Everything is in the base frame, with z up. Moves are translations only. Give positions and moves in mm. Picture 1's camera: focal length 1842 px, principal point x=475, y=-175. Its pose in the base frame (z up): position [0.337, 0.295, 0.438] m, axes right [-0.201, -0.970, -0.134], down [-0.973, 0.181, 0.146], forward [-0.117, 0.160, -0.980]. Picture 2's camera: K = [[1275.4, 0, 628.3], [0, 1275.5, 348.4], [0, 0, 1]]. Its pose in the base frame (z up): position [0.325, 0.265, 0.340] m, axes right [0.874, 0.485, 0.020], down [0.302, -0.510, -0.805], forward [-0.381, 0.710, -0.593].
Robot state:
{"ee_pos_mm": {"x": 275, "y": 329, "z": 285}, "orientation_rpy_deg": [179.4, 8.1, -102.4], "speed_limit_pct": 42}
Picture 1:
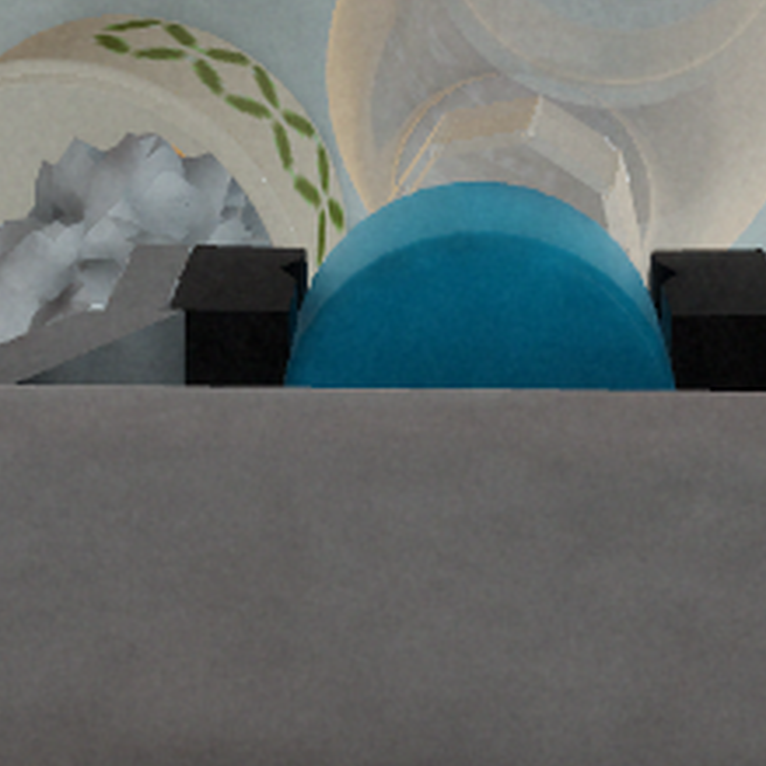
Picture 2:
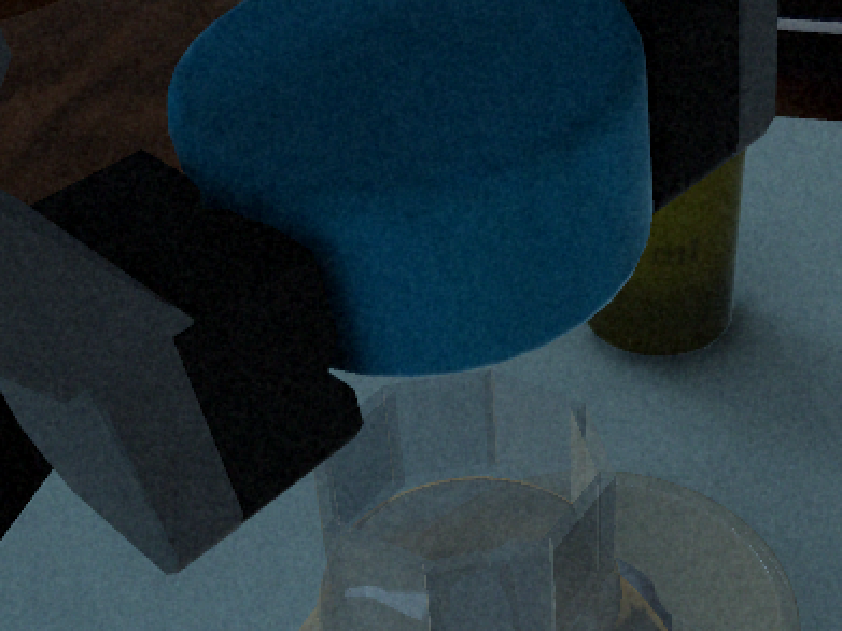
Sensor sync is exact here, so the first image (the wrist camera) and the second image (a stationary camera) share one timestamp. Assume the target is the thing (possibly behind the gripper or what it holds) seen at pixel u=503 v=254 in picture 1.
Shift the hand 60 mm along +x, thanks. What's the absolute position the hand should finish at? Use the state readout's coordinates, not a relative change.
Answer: {"x": 335, "y": 329, "z": 285}
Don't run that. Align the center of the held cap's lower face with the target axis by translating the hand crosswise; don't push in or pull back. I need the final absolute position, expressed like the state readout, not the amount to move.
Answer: {"x": 275, "y": 329, "z": 285}
